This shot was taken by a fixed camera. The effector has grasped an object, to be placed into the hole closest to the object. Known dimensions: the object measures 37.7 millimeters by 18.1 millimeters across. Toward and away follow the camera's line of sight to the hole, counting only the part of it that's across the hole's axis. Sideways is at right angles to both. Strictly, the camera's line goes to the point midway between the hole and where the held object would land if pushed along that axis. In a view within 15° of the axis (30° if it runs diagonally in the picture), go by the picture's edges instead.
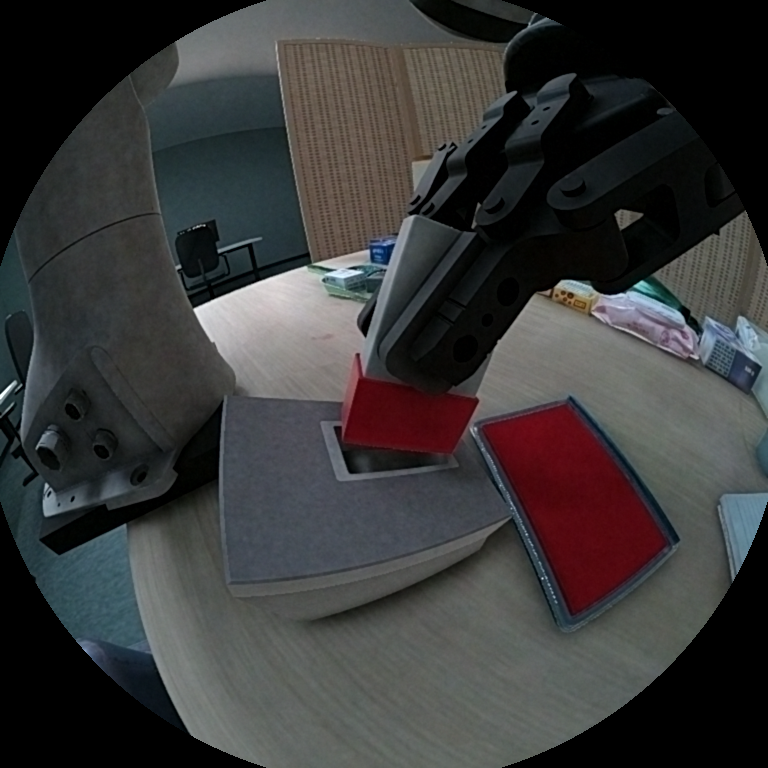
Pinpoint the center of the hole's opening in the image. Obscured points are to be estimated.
(393, 446)

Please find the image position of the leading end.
(396, 432)

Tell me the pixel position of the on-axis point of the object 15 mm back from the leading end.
(410, 395)

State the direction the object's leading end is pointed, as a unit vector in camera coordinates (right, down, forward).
[-0.27, 0.86, 0.43]

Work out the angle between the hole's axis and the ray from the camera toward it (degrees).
49 degrees

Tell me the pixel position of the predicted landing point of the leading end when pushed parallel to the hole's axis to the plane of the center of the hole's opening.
(390, 442)

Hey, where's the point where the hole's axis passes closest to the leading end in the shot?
(399, 436)

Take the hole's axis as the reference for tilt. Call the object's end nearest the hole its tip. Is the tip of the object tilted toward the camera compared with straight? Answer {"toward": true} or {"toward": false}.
{"toward": true}

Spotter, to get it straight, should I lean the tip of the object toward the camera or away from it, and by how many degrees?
Away from the camera, 4°

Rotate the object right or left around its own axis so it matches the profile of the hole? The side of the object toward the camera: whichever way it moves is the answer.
right

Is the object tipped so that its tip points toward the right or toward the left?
Its tip points toward the right.

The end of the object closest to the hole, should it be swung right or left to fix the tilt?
It should be swung left.

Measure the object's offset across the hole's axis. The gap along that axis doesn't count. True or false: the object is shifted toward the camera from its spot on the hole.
False

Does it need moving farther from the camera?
No.

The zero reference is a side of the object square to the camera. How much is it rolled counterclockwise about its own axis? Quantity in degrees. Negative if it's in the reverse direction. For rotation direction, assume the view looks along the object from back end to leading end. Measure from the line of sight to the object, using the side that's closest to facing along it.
+23

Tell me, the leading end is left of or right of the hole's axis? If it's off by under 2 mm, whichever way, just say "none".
none

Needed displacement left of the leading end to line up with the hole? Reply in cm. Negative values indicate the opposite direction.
-0.2
